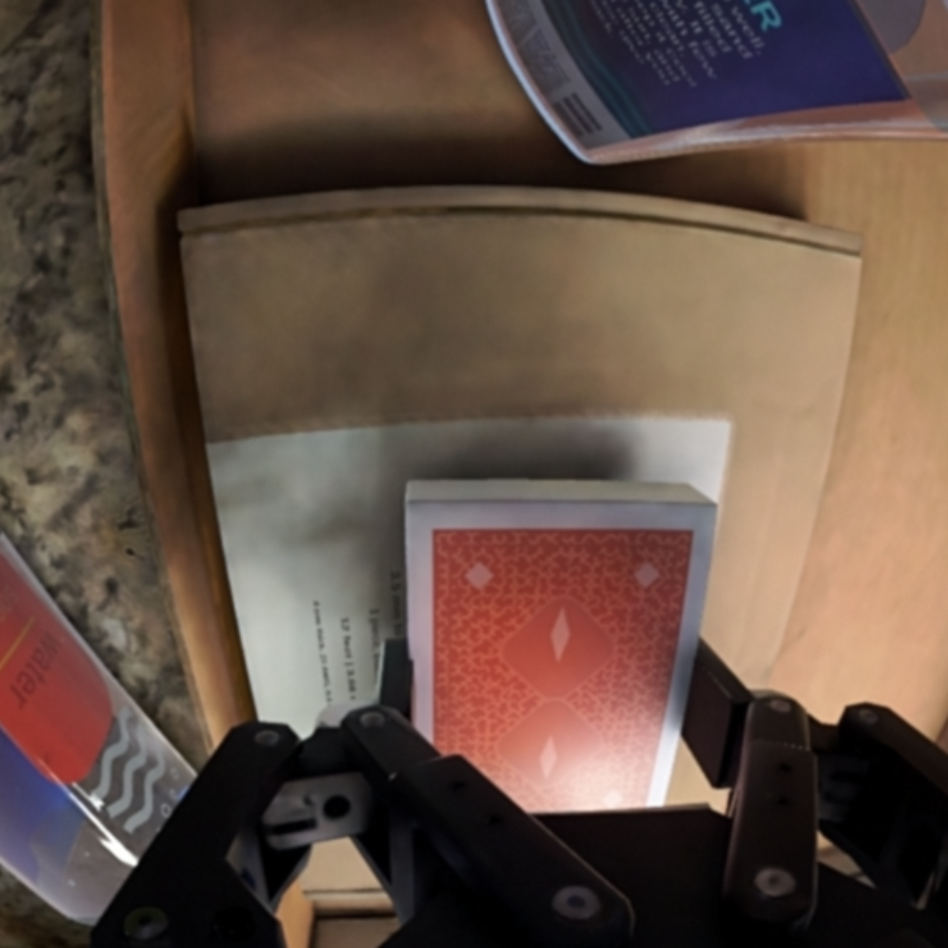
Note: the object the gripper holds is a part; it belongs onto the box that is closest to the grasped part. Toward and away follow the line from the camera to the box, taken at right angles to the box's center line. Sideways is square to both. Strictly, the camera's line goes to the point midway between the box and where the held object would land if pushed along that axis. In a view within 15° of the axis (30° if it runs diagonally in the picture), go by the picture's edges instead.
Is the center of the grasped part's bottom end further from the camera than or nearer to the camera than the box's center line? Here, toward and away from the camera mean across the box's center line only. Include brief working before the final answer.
Leading end at (542, 660), box at (539, 646)
Gap along the axis ≈ 15.4 mm
Pushed straight on, it lands at (530, 626)
Its miss has a component of 22.2 px nearer to the camera
Scale that way ≈ 2.93 px/mm
Offset = 22.2 / 2.93 = 7.6 mm
So: nearer

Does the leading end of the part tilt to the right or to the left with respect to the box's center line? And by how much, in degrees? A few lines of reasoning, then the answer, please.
Leading end at (542, 660)
10 mm back along its center line: (548, 680)
If it were straight, that would be at (550, 686)
The difference has a component of 0.4 px to the left
At about 4.2 px/mm, that's 0.4 / 4.2 = 0.1 mm
Its tail end leans asin(0.1 / 10) = 1° that way, so its leading end points to the right
So: 1 degree right

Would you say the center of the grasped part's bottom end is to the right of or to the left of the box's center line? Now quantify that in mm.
0.6 mm left

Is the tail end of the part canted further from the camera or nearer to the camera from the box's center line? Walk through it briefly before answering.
Leading end at (542, 660)
10 mm back along its center line: (548, 680)
If it were straight, that would be at (550, 686)
The difference has a component of 5.2 px nearer to the camera
At about 3.14 px/mm, that's 5.2 / 3.14 = 1.7 mm
Its tail end leans asin(1.7 / 10) = 10° that way, so its leading end points further from the camera
So: nearer

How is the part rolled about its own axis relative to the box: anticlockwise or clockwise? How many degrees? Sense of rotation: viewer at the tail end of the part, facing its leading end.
1 degree clockwise

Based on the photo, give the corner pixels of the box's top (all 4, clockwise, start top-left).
(173, 207), (867, 232), (702, 863), (302, 901)

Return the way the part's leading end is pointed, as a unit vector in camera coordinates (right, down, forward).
[0.02, -0.41, 0.91]
